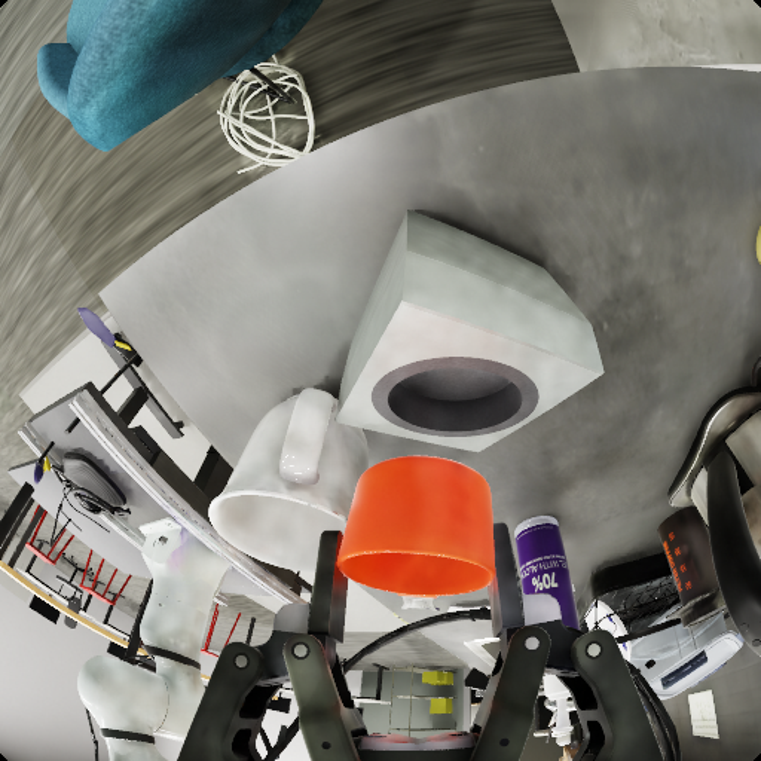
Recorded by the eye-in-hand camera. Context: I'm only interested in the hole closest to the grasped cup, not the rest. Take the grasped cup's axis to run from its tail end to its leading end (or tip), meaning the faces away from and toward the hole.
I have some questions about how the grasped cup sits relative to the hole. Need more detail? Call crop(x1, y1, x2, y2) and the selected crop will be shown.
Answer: crop(300, 250, 690, 640)
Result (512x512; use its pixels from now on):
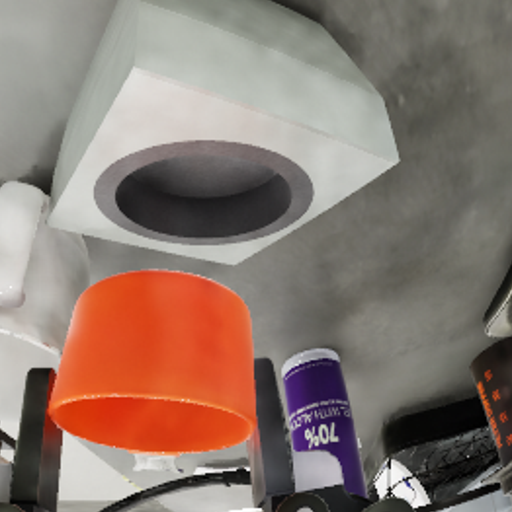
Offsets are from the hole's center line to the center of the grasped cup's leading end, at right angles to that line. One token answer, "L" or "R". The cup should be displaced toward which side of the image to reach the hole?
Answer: R
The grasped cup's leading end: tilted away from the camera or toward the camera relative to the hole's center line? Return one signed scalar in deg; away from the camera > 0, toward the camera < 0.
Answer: 16
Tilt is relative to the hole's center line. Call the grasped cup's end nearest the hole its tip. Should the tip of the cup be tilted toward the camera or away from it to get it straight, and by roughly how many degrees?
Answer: Toward the camera, 16°
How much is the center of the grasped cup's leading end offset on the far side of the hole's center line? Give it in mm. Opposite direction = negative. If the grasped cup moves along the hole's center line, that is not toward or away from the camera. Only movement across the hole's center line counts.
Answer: 1.9
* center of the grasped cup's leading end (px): (162, 314)
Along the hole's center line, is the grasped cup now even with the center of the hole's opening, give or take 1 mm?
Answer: no
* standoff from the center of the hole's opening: 35.9 mm
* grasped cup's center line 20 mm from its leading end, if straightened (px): (157, 382)
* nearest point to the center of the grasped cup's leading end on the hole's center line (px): (201, 314)
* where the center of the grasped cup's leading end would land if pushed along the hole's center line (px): (168, 205)
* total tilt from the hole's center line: 16 degrees
